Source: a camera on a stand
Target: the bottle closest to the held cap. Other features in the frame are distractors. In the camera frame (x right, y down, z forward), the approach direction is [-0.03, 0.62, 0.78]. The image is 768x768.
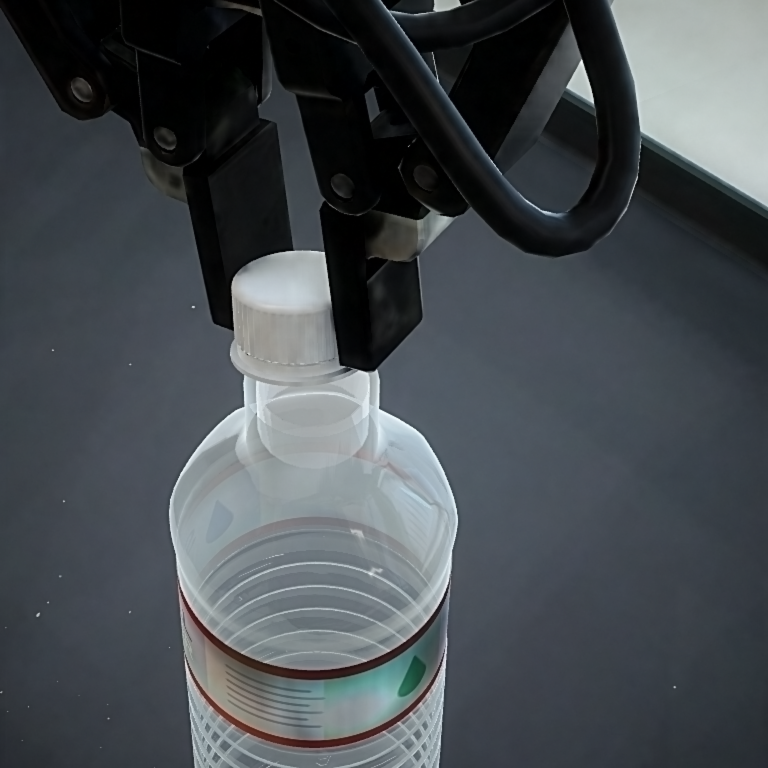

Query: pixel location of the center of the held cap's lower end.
(301, 354)

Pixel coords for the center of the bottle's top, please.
(313, 381)

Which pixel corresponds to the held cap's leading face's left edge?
(230, 356)

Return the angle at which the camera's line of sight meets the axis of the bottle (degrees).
39°

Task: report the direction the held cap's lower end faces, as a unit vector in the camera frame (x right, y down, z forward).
[0.03, 0.87, 0.49]

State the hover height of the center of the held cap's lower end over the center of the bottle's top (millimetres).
6 mm

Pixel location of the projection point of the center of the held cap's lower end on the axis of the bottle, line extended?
(313, 360)

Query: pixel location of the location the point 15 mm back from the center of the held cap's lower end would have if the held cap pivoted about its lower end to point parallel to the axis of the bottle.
(301, 303)

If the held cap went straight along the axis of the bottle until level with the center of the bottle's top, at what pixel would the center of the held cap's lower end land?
(301, 375)

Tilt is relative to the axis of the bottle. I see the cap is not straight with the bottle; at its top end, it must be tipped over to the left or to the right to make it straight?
It must be tipped to the right.

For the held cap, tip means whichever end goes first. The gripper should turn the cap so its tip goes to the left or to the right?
So the tip goes to the left.

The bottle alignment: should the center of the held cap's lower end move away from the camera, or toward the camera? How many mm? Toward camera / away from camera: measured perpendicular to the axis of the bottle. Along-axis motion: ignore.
toward, 2 mm

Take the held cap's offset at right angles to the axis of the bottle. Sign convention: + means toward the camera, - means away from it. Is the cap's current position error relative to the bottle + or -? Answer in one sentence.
The error is -.

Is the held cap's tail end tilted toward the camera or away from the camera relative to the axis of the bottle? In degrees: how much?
away, 22°

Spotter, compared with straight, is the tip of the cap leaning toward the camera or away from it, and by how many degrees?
Toward the camera, 22°

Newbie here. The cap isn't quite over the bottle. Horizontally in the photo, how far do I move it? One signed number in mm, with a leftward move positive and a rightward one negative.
-2 mm

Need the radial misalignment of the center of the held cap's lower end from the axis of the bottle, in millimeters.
3 mm
